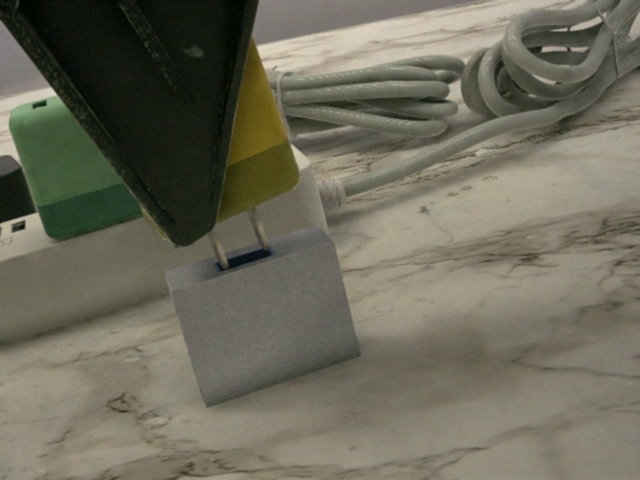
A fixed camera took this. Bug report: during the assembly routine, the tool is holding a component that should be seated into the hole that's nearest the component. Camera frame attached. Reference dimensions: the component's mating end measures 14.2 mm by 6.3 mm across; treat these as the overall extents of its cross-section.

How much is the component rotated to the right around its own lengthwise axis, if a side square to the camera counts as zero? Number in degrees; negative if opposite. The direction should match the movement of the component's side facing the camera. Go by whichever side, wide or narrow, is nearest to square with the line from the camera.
11
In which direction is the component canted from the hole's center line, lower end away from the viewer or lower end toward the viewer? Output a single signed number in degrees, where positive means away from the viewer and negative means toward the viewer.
0
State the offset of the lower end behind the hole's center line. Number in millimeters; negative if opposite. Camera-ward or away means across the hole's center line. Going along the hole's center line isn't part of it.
-2.1
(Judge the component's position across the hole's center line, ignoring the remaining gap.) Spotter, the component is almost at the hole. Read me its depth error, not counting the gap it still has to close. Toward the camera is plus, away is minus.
+2.1 mm
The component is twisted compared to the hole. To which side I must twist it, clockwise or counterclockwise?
Clockwise
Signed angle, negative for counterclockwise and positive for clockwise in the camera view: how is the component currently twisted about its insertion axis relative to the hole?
-7°
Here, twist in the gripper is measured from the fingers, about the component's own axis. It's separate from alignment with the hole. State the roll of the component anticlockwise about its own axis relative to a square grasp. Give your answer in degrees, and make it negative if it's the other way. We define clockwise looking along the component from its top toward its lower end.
6
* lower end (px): (245, 257)
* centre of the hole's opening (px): (244, 259)
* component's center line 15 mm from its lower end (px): (227, 209)
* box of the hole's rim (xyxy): [216, 247, 273, 271]
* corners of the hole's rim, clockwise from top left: (216, 263), (267, 247), (273, 255), (220, 271)
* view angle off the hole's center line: 69°
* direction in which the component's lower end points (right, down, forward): [0.31, 0.88, 0.36]
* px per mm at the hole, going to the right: 3.6
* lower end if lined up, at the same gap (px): (243, 255)
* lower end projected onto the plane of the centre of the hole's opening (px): (246, 261)
